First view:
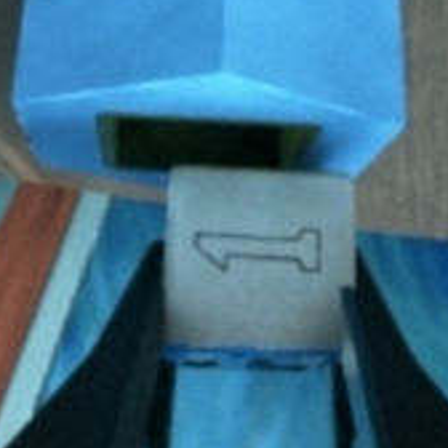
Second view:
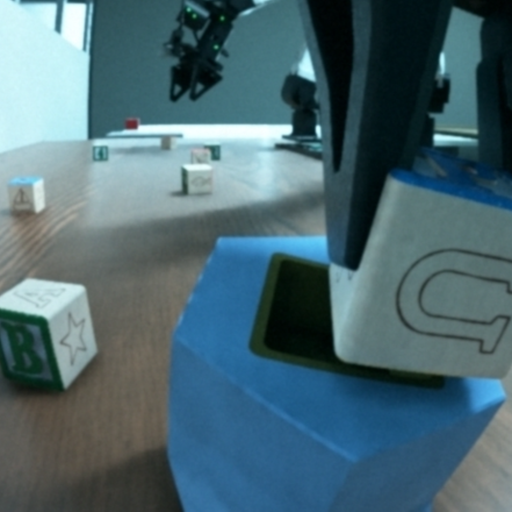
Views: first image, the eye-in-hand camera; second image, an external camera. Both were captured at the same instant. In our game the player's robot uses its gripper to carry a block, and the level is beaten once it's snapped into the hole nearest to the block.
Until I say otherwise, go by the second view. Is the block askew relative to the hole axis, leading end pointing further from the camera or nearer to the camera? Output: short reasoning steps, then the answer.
If it were straight, the block would be seen about 57° from end-on
It's seen about 60° from end-on
Its back end leans 60 - 57 = 3° further from the camera, so its leading end points nearer to the camera
So: Nearer
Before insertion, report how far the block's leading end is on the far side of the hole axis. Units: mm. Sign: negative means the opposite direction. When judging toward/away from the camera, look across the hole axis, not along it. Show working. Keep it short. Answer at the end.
The second view: leading end at x=409, y=323, hole at x=348, y=314
The first view: leading end at x=254, y=194, hole at x=203, y=149
Let g be the gap along the axis, d the offset away from the second view's camera, and s the offset to the right in the second view
s ≈ 11.7 mm
In the second view it looks 2.0 mm out along the axis: 0.82 g + 0.57 d - 0.04 s = 2.0
In the first view it looks 7.7 mm out along the axis: 0.96 g - 0.26 d + 0.1 s = 7.7
Solving: g = 5.7 mm, d = -3.9 mm
So: -3.9
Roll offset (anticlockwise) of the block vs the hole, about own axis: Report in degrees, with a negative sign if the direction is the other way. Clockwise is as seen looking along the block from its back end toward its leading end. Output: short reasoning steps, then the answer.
Across its leading end, its midline runs from x=330, y=309 to x=480, y=334
Matched to the hole, that would run from x=330, y=308 to x=481, y=335
So it's rolled about 2° anticlockwise
So: +2
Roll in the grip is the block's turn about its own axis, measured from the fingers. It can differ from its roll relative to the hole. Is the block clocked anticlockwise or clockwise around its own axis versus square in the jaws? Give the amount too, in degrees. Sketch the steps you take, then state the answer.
Across its leading end, its midline runs from x=330, y=309 to x=480, y=334
Square in the fingers, that would run from x=330, y=313 to x=478, y=330
So it's rolled about 5° clockwise
So: Clockwise, 5°
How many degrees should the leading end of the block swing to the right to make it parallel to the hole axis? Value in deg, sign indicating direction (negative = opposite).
-2
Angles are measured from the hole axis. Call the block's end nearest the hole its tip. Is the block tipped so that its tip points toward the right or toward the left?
Its tip points toward the right.
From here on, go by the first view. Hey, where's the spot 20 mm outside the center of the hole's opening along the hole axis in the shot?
x=198, y=264
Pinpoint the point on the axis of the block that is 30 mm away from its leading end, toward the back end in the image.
x=250, y=360
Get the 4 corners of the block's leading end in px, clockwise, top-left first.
x=170, y=162, x=355, y=171, x=323, y=220, x=170, y=213
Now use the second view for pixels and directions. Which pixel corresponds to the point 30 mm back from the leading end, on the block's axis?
x=464, y=174
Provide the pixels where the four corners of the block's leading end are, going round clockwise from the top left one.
x=327, y=270, x=459, y=296, x=508, y=383, x=334, y=363
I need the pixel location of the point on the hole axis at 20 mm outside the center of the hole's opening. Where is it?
x=378, y=229
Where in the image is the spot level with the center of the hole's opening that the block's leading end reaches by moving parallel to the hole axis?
x=399, y=346
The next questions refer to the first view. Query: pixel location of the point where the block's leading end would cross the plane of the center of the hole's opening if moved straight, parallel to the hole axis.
x=255, y=163
